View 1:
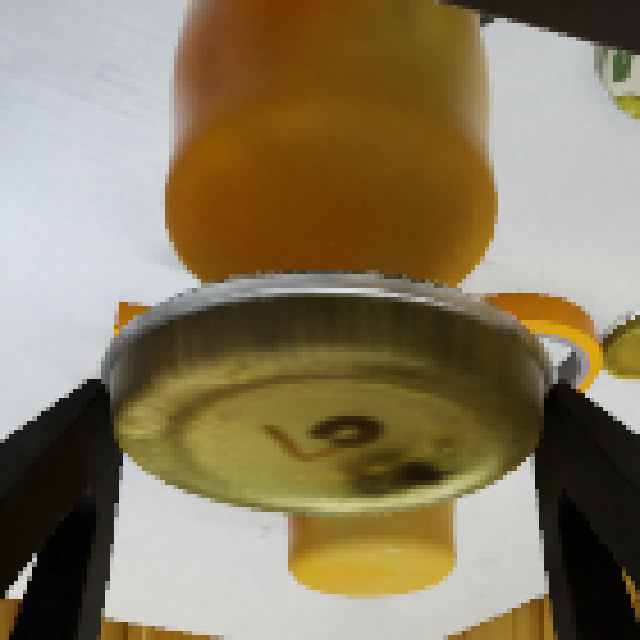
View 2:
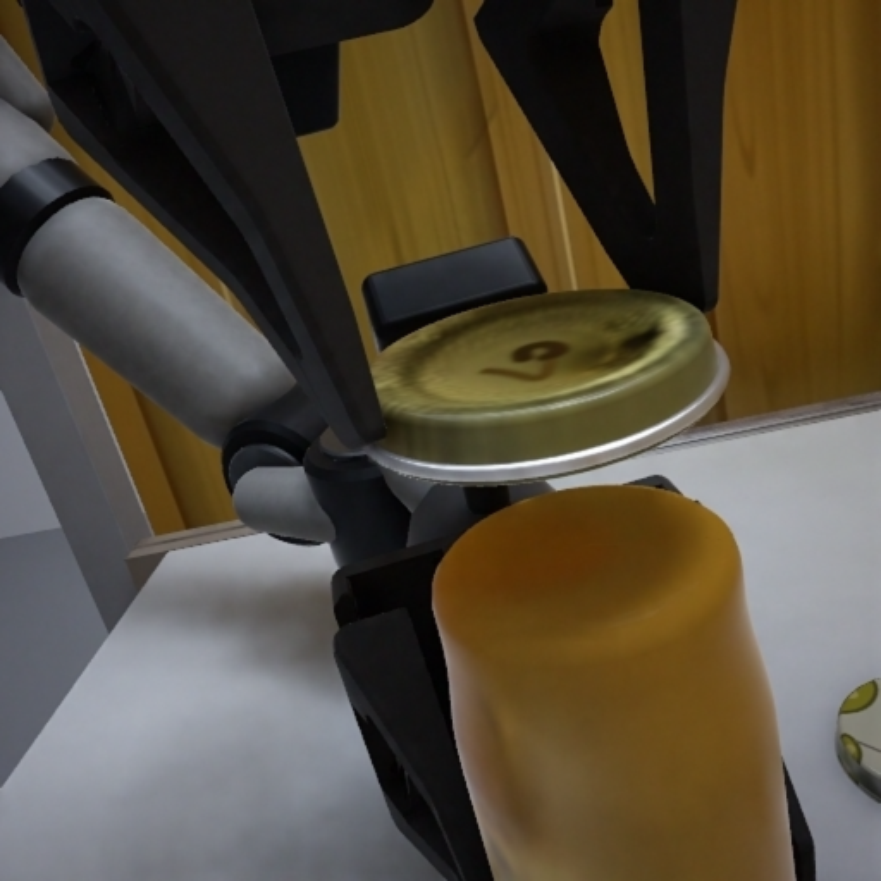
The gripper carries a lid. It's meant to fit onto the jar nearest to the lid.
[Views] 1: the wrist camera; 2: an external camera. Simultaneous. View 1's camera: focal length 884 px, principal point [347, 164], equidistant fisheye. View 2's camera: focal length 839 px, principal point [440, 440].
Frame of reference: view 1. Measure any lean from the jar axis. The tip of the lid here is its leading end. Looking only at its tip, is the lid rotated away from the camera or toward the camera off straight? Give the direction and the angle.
Toward the camera, 4.0°
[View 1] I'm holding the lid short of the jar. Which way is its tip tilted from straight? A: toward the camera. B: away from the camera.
A
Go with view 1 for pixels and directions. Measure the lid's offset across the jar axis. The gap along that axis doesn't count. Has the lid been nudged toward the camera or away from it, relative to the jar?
Toward it
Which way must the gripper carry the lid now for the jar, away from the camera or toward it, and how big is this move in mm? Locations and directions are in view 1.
Away from the camera, 2.2 mm.
